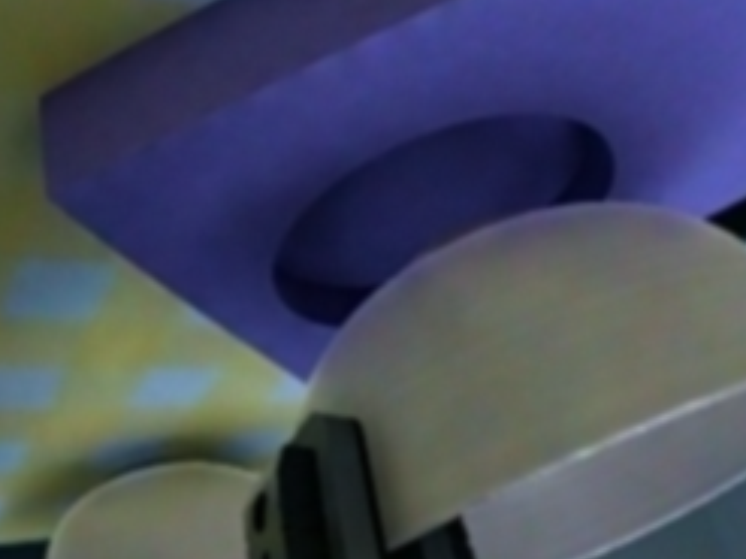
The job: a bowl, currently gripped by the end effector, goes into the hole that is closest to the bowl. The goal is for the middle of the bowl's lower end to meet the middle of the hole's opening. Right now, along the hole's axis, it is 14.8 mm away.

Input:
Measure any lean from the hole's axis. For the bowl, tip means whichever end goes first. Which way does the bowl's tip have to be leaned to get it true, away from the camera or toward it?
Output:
Toward

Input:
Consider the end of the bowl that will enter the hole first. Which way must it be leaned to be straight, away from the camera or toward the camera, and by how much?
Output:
Toward the camera, 2°

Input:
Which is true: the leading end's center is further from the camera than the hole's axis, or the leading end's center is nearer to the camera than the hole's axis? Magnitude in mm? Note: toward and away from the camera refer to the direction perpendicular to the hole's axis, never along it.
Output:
Nearer, 4 mm

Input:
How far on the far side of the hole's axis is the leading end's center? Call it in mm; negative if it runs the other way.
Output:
-4
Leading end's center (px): (487, 274)
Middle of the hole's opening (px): (450, 236)
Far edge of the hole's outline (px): (480, 301)
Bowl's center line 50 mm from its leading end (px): (581, 478)
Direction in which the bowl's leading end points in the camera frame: [-0.37, -0.74, 0.56]
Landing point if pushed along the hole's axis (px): (464, 220)
